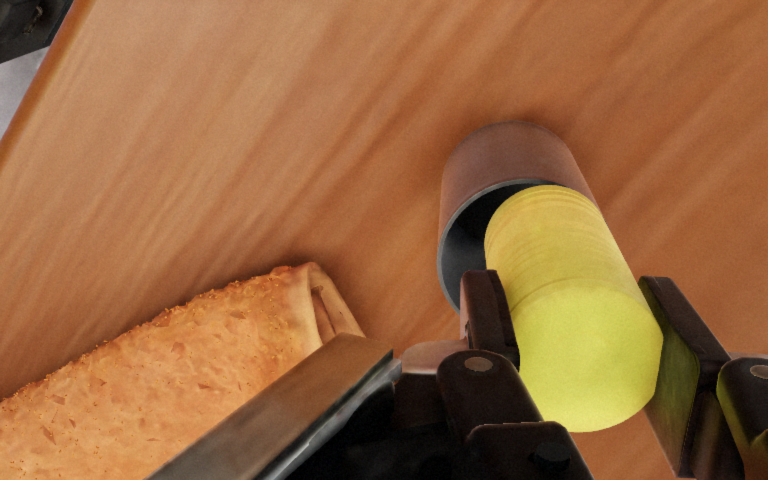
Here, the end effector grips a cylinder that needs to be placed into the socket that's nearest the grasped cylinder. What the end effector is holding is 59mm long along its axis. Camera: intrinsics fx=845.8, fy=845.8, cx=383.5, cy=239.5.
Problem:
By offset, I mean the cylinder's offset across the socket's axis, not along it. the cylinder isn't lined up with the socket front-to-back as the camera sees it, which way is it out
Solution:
forward, toward the camera

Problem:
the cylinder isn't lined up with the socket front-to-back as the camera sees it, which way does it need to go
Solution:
back, away from the camera

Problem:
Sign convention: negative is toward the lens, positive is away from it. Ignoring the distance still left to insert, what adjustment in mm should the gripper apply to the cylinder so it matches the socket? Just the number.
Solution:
4.8

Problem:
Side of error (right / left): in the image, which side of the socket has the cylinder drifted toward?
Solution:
Right

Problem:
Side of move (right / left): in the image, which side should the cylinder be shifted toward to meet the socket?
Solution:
Left
